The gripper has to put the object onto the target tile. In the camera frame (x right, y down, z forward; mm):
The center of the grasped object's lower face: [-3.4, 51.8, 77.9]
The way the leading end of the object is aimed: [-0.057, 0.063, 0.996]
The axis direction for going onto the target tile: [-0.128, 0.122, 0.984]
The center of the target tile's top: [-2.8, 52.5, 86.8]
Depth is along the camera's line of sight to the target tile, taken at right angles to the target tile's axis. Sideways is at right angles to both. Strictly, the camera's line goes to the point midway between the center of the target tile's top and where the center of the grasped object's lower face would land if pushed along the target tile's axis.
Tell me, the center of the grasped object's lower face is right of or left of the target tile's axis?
Left
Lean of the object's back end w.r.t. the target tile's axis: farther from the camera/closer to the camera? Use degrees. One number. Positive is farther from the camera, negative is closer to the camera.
+3
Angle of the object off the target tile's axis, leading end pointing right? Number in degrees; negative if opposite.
+5
